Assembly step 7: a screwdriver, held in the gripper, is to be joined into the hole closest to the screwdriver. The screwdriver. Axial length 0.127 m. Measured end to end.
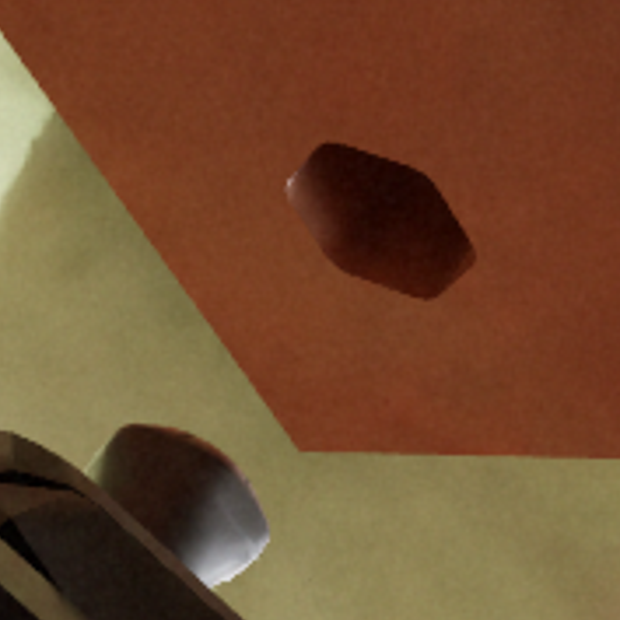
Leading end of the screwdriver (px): (198, 471)
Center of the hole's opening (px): (378, 222)
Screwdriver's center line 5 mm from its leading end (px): (168, 514)
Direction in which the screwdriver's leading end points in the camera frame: [0.55, -0.72, 0.42]
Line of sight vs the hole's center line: 54°
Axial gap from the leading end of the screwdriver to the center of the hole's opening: 28 mm
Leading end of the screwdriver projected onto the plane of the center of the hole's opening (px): (357, 251)

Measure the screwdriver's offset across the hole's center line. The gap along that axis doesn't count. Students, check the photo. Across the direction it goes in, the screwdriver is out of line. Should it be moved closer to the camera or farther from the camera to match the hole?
Closer

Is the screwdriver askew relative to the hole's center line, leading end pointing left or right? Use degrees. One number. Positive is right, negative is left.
0
